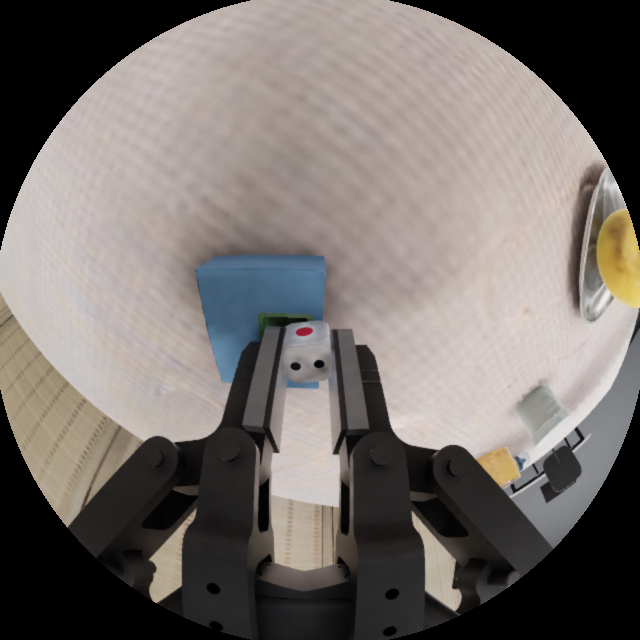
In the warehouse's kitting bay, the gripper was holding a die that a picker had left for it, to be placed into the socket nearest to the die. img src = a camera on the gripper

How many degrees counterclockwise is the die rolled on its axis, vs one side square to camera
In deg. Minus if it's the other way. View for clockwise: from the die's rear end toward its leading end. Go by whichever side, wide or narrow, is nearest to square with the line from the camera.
+9
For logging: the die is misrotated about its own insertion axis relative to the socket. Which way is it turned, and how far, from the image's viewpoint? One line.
counterclockwise 9 degrees
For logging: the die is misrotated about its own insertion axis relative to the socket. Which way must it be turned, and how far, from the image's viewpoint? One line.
clockwise 9 degrees
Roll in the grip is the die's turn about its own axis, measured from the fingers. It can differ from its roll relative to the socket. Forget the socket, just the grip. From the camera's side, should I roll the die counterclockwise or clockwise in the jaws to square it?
clockwise
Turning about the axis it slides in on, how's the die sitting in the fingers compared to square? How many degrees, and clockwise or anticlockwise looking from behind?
9 degrees anticlockwise
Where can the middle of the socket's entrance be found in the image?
(285, 336)
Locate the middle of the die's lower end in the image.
(308, 339)
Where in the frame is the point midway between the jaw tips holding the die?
(308, 360)
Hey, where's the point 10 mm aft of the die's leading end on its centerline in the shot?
(307, 355)
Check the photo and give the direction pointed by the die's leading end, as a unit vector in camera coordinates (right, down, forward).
[-0.03, -0.46, 0.89]
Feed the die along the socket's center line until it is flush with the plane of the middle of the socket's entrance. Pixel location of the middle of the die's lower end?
(308, 337)
